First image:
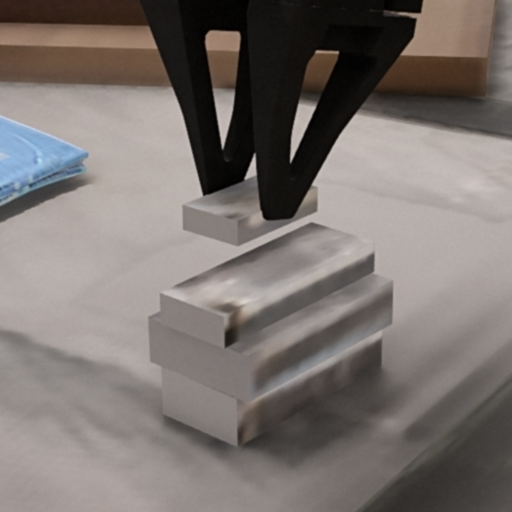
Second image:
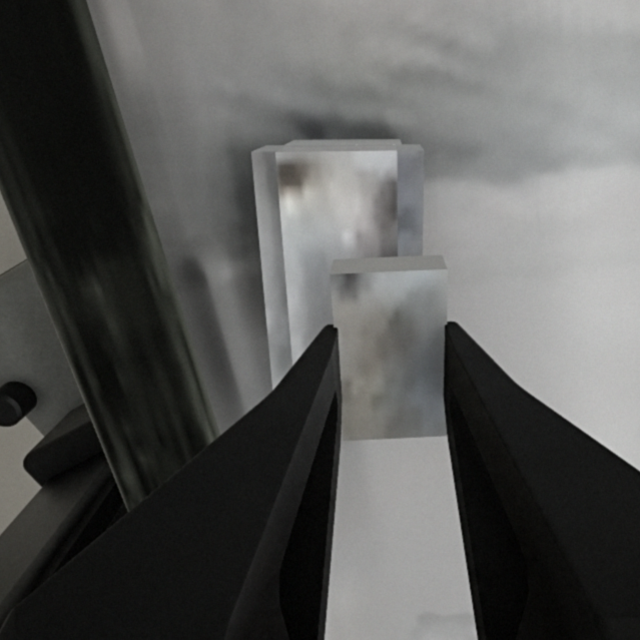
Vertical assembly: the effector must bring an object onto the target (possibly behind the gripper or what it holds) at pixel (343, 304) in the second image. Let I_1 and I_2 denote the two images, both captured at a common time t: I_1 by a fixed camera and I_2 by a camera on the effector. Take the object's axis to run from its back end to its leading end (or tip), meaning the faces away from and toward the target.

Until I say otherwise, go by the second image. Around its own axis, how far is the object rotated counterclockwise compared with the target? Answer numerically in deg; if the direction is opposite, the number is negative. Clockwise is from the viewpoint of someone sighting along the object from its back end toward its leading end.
1
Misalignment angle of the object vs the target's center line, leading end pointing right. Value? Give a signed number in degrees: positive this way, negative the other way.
-1
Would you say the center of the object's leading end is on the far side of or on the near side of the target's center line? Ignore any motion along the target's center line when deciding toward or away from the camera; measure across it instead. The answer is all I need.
Far side
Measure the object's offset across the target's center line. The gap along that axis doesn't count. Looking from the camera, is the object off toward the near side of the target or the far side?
Far side
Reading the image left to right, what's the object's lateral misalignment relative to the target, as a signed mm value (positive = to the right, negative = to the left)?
+12.7 mm
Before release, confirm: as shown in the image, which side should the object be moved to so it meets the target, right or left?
Left
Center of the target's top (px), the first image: [270, 266]
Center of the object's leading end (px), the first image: [250, 220]
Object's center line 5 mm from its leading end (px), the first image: [250, 207]
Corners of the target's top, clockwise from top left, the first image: [158, 292], [311, 221], [375, 241], [223, 317]
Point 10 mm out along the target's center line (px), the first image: [269, 239]
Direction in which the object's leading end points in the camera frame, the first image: [0.03, 0.92, 0.40]
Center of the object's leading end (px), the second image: [390, 340]
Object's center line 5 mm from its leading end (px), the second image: [391, 351]
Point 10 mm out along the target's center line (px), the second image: [339, 320]
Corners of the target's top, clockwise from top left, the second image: [274, 151], [398, 149], [399, 431], [297, 433]
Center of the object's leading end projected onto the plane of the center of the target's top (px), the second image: [390, 318]
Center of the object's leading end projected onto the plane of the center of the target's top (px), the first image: [251, 253]
